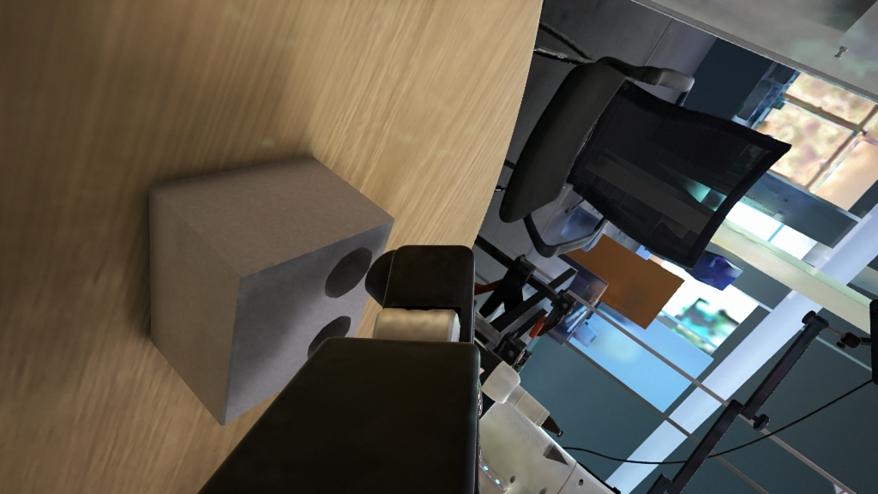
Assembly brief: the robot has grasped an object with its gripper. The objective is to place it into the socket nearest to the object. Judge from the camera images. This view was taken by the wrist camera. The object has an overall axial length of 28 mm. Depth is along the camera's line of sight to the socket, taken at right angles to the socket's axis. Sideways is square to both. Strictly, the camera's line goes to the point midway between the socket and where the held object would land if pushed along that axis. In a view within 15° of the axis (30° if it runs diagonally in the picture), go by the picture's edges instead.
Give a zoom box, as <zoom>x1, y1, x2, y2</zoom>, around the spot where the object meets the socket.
<zoom>300, 170, 460, 330</zoom>
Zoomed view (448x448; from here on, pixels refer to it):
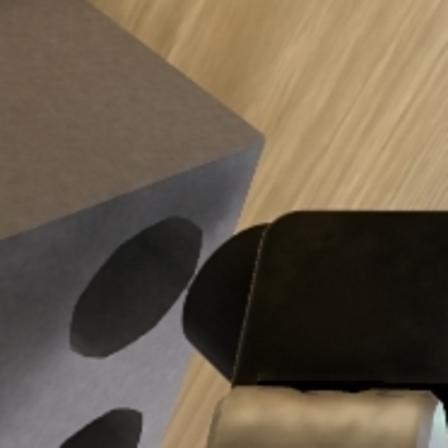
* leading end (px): (240, 286)
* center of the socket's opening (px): (138, 288)
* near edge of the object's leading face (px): (206, 256)
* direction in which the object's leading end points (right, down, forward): [-0.70, -0.49, 0.52]
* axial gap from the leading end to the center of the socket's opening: 9 mm
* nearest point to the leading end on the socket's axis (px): (198, 340)
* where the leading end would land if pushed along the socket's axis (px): (179, 236)
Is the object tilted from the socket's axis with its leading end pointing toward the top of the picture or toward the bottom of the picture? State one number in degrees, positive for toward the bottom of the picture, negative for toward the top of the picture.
0.4
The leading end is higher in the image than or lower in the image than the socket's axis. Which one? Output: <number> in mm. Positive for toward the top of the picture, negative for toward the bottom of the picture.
7
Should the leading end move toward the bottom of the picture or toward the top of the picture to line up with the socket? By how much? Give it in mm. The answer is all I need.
down, 7 mm
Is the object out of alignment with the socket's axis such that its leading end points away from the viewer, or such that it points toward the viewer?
away
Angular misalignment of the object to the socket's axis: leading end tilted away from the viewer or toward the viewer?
away
